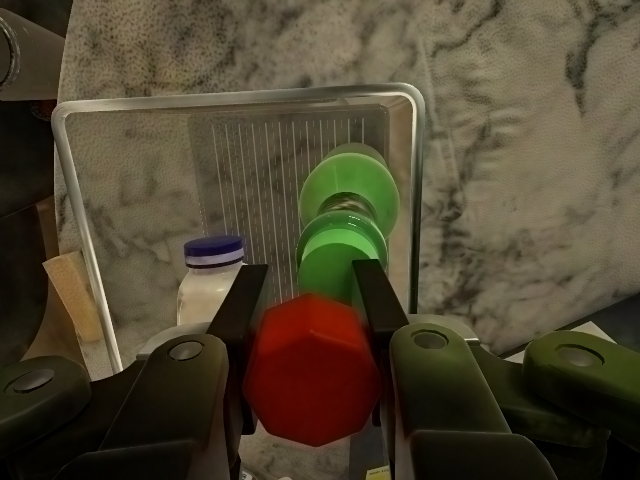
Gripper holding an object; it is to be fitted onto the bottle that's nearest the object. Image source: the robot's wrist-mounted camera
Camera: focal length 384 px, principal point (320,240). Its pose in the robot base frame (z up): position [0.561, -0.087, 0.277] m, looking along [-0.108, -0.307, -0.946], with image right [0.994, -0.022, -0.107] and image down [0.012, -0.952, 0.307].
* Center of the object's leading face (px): (312,348)
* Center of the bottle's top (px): (337,281)
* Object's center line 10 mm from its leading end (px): (312,381)
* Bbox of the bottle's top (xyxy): [297, 242, 378, 317]
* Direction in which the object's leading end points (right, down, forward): [-0.02, -0.30, 0.95]
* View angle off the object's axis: 33°
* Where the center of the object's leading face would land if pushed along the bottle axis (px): (325,288)

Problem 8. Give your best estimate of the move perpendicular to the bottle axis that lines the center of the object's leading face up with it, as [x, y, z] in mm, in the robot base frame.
[3.4, 2.2, 0.0]

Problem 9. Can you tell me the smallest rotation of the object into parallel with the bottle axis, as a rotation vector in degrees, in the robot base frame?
[1, -8, 0]

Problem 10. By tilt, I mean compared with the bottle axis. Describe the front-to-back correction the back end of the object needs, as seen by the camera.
Leaning away from the camera

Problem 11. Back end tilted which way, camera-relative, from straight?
Toward the camera.

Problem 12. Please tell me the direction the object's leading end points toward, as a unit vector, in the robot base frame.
[-0.13, -0.01, -0.99]

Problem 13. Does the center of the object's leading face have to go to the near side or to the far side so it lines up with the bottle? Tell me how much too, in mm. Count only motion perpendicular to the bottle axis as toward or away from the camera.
Near side, 2.8 mm

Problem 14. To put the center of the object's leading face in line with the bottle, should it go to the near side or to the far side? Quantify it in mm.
Near side, 2.8 mm

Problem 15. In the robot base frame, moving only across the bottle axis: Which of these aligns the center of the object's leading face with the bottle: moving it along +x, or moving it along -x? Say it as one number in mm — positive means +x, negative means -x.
3.4
